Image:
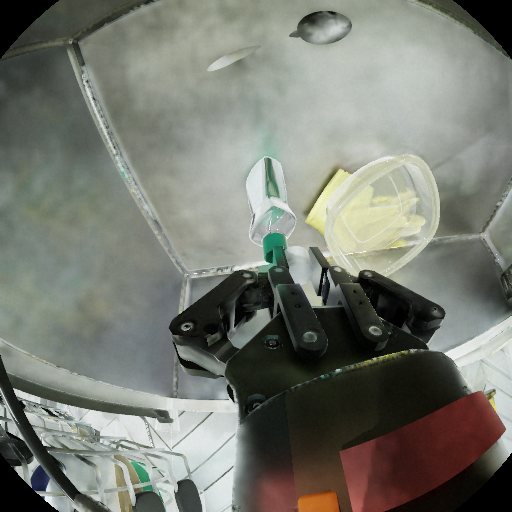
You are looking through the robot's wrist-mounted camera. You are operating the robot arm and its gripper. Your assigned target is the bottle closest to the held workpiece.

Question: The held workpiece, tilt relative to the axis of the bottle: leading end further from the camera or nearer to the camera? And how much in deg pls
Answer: 13 deg further
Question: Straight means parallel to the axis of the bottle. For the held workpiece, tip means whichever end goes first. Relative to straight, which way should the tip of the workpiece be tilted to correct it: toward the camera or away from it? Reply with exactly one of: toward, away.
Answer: toward
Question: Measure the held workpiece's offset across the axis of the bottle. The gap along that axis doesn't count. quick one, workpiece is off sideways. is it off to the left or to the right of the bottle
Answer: to the right
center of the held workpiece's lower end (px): (294, 258)
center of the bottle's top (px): (276, 256)
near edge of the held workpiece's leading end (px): (292, 246)
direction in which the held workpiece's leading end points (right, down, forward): [-0.03, -0.63, 0.78]
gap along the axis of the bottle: 5 mm
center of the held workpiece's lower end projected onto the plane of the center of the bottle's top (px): (293, 253)
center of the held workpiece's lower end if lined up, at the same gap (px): (277, 261)
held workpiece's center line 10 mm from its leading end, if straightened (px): (296, 268)
